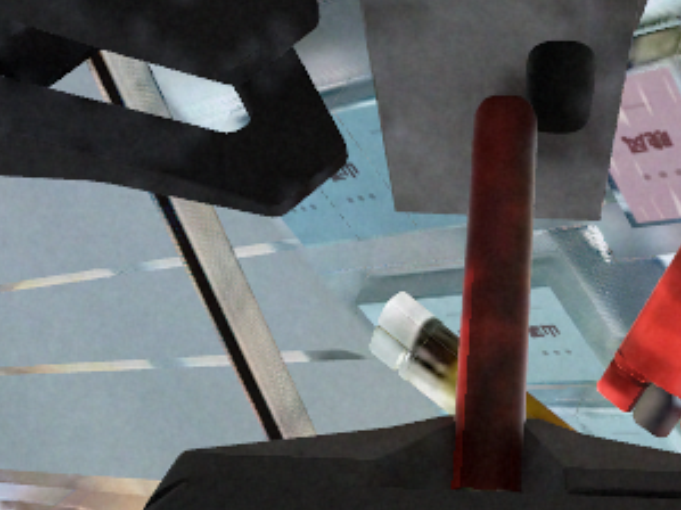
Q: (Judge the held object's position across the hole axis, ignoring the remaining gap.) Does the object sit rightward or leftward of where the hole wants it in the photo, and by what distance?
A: Leftward, 8.3 mm
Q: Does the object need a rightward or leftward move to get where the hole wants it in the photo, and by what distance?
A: Rightward, 8.3 mm
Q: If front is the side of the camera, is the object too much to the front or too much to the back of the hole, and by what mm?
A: Too much to the back, 6.0 mm.
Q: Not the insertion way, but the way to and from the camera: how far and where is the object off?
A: 6.0 mm too far from the camera
